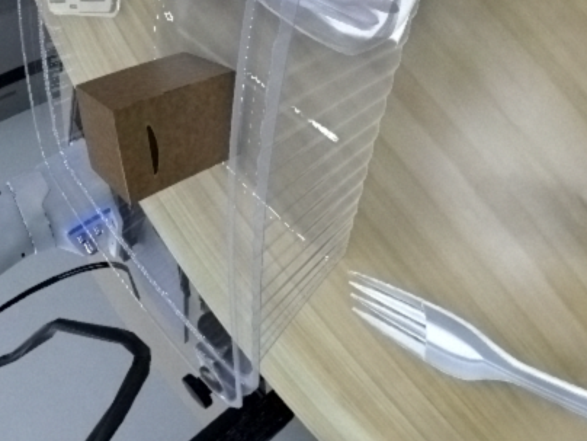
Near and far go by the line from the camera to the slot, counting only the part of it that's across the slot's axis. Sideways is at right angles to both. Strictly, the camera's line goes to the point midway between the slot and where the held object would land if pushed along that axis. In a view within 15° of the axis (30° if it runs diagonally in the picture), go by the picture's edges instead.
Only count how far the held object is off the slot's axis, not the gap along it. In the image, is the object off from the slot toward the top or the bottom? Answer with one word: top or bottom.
bottom
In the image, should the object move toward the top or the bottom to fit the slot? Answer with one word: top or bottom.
top
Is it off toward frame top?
No
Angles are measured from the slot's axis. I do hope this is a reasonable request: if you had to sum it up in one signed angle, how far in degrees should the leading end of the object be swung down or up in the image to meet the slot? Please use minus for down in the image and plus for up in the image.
+3.2°
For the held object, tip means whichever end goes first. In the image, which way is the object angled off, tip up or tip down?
Tip down
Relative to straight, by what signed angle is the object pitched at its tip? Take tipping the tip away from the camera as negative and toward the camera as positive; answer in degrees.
-11.3°
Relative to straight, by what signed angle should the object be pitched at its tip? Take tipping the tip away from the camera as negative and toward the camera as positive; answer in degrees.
+11.3°
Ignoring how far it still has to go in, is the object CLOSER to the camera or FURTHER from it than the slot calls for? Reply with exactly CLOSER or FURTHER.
FURTHER
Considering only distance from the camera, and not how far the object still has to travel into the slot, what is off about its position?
It is too far from the camera
